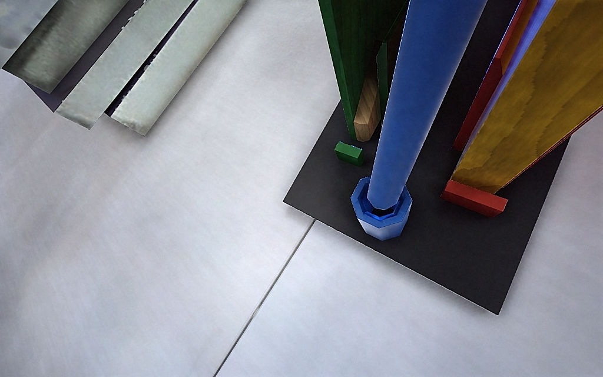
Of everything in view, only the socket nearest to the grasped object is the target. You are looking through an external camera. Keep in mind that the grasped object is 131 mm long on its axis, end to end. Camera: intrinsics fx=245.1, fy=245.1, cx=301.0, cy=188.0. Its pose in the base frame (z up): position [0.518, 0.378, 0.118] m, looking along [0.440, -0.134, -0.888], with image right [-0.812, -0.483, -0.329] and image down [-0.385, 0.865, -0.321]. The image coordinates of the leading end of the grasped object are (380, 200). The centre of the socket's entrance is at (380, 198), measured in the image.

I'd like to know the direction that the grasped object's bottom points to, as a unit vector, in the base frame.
[0.07, 0.29, -0.95]

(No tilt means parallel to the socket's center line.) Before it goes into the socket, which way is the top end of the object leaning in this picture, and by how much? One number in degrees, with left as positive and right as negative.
-13°

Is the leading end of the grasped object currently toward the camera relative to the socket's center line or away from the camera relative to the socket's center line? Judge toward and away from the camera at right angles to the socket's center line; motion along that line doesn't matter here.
Toward

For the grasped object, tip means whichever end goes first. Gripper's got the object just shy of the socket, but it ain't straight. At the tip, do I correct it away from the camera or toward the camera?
Away

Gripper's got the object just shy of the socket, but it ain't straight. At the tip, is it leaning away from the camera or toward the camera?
Toward

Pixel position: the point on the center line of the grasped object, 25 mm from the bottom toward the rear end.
(397, 149)

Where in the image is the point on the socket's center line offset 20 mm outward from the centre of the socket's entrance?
(376, 176)

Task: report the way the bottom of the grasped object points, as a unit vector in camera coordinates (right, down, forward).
[0.11, 0.53, 0.84]

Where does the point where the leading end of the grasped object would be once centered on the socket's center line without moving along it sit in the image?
(379, 198)

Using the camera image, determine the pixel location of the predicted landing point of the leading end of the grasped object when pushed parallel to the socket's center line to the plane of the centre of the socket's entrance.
(380, 201)
